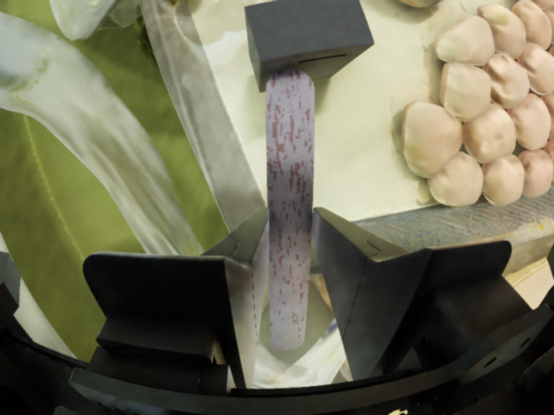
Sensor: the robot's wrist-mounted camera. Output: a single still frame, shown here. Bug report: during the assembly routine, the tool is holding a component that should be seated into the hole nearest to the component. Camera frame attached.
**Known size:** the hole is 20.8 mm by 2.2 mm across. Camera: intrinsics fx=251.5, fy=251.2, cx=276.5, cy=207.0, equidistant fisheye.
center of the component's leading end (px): (290, 68)
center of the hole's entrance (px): (323, 58)
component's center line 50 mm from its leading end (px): (290, 187)
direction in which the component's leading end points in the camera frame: [-0.01, -0.95, -0.30]
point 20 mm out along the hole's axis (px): (336, 103)
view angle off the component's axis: 76°
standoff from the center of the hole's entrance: 1.2 mm
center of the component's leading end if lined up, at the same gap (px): (324, 60)
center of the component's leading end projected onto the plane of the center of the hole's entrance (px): (289, 66)
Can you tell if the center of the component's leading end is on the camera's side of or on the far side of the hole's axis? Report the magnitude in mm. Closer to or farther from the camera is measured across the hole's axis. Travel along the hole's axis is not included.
far side, 0.1 mm
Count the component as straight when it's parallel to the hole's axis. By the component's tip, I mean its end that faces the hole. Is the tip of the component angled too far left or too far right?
Too far right
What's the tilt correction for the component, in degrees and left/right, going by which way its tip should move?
14° left
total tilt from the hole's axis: 15°
